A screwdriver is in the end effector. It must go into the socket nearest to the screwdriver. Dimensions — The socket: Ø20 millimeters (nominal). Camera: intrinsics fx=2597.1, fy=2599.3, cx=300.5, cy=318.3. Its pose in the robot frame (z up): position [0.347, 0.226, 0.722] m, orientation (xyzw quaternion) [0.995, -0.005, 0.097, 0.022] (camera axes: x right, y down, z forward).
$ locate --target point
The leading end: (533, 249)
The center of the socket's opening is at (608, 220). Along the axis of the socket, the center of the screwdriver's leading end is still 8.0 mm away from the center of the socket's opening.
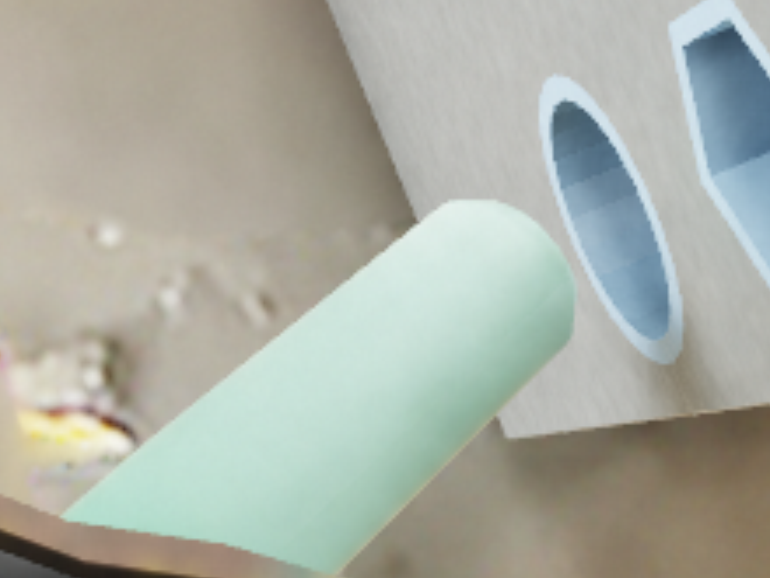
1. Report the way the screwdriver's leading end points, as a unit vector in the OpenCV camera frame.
[0.70, -0.59, 0.40]

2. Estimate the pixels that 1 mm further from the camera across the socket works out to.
3.7

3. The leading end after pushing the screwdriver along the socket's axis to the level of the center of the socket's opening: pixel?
(628, 210)

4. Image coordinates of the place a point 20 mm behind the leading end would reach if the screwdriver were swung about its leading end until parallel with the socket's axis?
(289, 349)

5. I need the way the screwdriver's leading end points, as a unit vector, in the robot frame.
[0.77, 0.57, -0.28]

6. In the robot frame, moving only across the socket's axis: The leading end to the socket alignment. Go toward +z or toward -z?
-z

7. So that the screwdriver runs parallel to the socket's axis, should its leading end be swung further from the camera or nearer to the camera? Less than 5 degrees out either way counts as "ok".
nearer

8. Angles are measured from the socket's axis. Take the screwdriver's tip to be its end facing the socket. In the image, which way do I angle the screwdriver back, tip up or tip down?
Tip down

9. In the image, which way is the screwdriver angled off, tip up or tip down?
Tip up

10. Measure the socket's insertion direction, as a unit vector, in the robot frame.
[0.93, 0.36, 0.00]

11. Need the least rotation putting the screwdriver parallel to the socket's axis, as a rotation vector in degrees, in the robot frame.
[6, -15, -15]

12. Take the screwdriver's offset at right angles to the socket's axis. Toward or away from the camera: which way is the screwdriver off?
Toward the camera

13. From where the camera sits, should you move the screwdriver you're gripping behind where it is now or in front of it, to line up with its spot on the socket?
Behind
